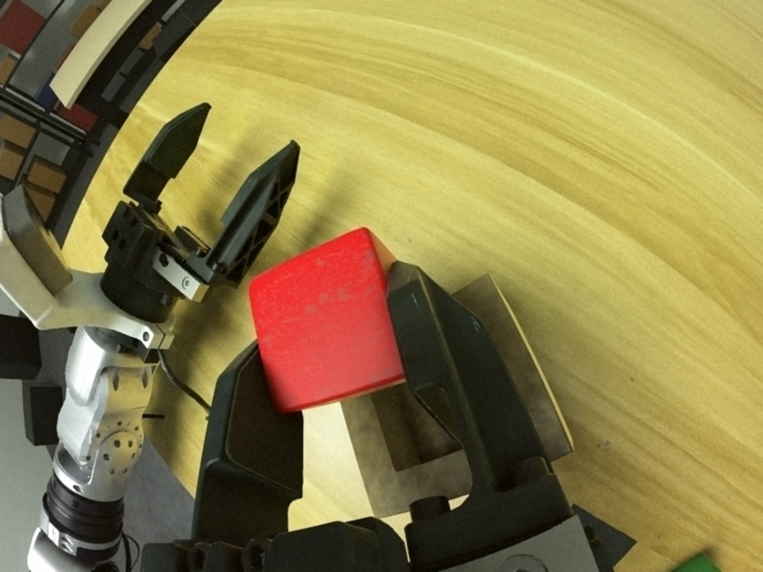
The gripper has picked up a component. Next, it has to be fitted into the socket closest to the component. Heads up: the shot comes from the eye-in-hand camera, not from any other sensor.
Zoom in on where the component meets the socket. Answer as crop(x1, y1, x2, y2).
crop(260, 150, 640, 530)
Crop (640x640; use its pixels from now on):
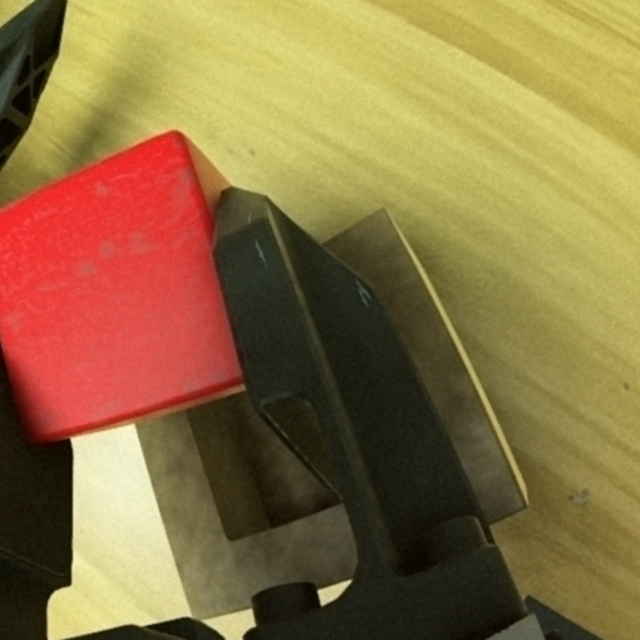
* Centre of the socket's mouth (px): (280, 422)
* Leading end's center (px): (184, 311)
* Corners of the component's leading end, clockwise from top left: (82, 257), (241, 192), (303, 370), (128, 425)
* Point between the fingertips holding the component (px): (124, 253)
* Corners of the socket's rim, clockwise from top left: (174, 373), (331, 292), (409, 475), (227, 543)
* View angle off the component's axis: 20°
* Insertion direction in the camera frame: [0.50, 0.33, 0.80]
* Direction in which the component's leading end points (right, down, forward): [0.30, 0.21, 0.93]
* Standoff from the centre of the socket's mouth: 11 mm
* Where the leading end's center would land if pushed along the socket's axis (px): (210, 321)
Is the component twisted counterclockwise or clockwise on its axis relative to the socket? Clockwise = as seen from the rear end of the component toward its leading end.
Clockwise
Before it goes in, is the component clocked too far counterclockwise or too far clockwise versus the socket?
clockwise
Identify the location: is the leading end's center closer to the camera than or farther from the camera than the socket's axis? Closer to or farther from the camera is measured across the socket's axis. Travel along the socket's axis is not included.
Farther
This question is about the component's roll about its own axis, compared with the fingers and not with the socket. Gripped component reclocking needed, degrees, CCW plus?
+5°
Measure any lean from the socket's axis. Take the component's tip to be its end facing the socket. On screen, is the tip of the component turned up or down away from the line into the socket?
up
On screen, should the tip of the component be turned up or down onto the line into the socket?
down
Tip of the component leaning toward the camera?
No
